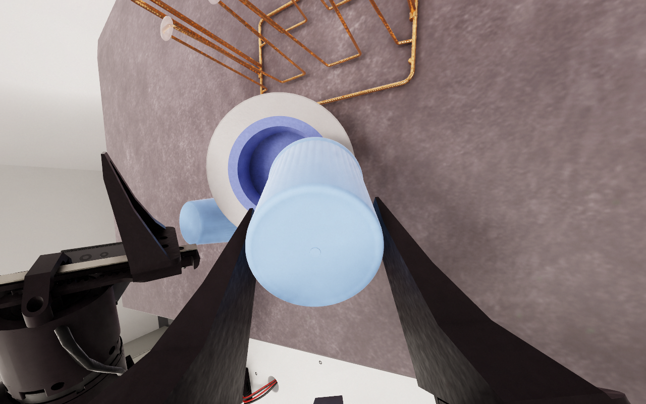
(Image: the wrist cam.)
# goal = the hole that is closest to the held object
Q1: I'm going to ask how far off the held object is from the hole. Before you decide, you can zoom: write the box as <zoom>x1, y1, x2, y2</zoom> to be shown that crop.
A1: <zoom>180, 100, 430, 350</zoom>
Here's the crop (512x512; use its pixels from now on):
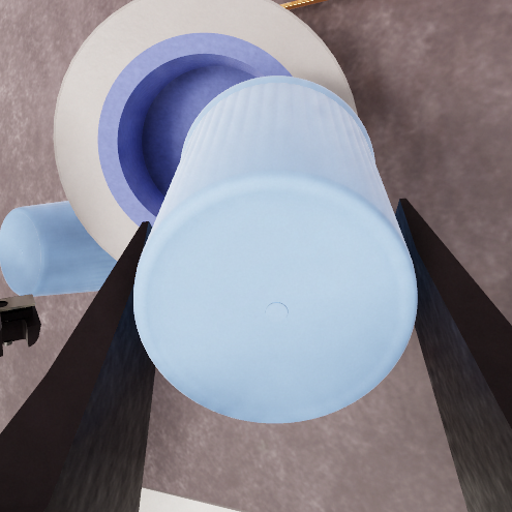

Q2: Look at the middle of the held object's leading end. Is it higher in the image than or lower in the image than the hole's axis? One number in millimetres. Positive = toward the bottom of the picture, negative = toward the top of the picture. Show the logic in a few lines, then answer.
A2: Leading end at [278, 176], hole at [208, 147]
Gap along the axis ≈ 22.2 mm
Pushed straight in, it lands at [278, 171]
Its miss has a component of 24.6 px toward the bottom of the picture
Scale that way ≈ 2.19 px/mm
Offset = 24.6 / 2.19 = 11.2 mm
Answer: 11.2

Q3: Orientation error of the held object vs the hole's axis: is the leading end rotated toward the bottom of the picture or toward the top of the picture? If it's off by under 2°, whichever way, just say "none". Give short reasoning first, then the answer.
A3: Leading end at [278, 176]
50 mm back along its center line: [277, 217]
If it were straight, that would be at [277, 191]
The difference has a component of 25.8 px toward the bottom of the picture
At about 3.25 px/mm, that's 25.8 / 3.25 = 7.9 mm
Its back end leans asin(7.9 / 50) = 9° that way, so its leading end points toward the top of the picture
Answer: up

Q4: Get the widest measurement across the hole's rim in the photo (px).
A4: 184

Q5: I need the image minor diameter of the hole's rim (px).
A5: 177

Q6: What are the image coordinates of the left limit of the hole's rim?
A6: [117, 147]

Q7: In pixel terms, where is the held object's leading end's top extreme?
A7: [277, 75]

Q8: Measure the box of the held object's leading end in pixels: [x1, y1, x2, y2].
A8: [181, 76, 374, 263]

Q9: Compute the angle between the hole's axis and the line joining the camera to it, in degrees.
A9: 9

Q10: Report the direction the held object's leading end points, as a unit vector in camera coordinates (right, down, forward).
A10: [-0.03, -0.32, 0.95]

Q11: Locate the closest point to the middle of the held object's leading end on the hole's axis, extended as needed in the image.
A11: [199, 148]
